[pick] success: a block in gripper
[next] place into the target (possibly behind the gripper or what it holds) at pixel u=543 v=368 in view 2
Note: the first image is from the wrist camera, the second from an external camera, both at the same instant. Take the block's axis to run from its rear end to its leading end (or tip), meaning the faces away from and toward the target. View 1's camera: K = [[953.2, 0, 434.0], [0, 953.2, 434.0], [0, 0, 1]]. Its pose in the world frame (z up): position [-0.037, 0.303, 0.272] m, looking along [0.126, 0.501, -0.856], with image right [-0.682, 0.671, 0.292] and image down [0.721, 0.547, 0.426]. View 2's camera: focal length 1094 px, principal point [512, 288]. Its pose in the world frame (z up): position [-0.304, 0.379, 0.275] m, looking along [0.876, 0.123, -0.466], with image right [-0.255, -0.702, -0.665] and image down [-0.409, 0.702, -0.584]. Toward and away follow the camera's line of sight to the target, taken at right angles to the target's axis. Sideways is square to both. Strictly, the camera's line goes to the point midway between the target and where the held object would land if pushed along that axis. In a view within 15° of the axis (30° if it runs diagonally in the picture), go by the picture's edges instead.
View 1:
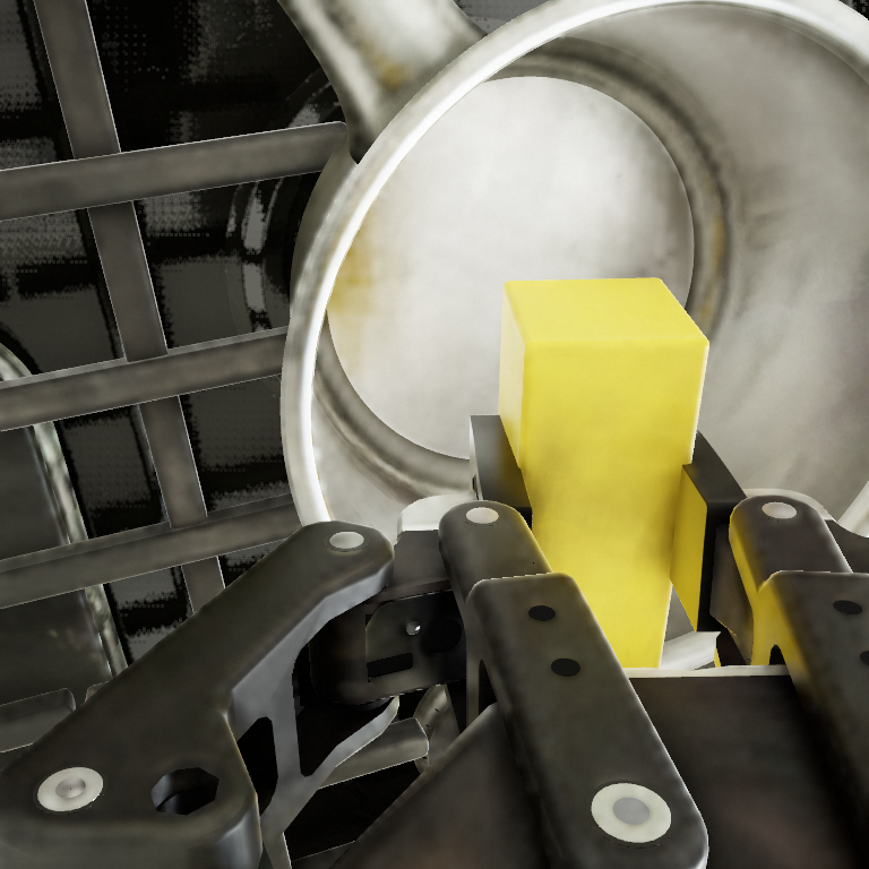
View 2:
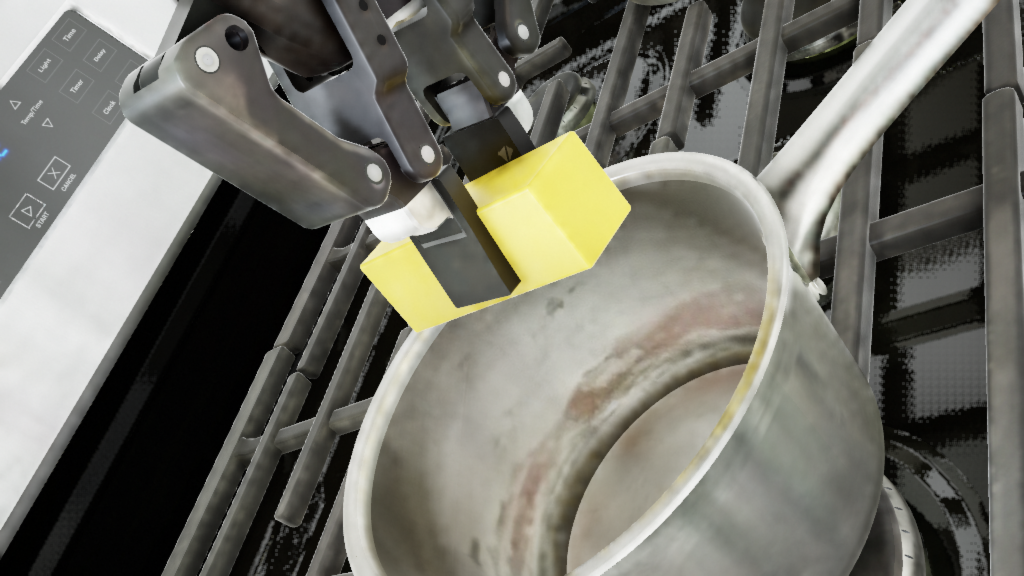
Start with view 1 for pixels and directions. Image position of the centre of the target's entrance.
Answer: [659, 385]
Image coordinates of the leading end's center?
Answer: [566, 471]
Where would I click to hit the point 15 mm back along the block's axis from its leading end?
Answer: [581, 515]
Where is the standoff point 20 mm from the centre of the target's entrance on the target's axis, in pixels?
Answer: [712, 426]
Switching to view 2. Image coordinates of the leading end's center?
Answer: [518, 275]
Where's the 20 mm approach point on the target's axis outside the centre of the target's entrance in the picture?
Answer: [494, 327]
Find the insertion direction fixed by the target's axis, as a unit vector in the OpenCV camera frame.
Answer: [0.67, 0.58, 0.47]
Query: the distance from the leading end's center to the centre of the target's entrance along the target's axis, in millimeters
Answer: 13 mm
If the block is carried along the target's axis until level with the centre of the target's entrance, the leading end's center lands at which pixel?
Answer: [548, 301]
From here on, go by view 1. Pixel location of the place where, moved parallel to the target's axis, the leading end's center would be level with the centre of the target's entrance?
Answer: [539, 441]
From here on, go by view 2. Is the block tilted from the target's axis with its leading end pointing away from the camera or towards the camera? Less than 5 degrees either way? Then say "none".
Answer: Towards
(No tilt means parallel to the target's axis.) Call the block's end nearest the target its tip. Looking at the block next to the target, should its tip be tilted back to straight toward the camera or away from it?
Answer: Its tip should be tilted back away from the camera.
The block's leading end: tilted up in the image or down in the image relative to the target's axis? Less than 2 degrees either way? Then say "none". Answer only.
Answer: Down
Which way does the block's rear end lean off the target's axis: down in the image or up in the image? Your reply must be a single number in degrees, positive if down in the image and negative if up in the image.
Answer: -9
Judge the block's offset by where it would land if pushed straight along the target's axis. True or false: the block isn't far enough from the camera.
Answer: False
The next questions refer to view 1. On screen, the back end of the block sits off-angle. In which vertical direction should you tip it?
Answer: Up
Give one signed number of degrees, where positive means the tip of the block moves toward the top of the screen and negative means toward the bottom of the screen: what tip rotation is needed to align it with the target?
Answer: -11
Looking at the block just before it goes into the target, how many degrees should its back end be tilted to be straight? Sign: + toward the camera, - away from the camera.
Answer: -8°
